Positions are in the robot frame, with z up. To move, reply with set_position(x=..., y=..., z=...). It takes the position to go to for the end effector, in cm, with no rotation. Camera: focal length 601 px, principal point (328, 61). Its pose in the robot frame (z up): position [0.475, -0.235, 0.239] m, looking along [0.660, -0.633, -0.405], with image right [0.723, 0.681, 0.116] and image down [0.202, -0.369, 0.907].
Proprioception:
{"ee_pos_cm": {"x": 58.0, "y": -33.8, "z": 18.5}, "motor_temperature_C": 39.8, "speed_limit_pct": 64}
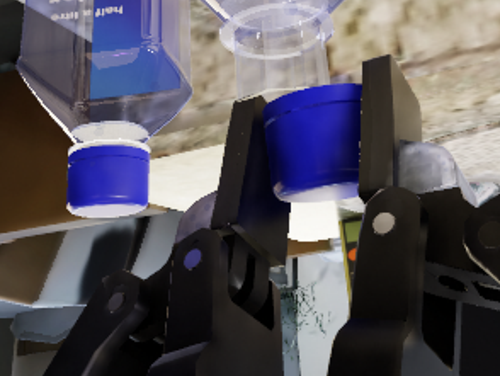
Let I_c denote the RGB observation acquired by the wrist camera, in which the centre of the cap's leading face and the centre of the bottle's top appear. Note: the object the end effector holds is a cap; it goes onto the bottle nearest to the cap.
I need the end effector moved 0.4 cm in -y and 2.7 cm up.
set_position(x=58.0, y=-34.2, z=21.2)
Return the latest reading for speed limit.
64%
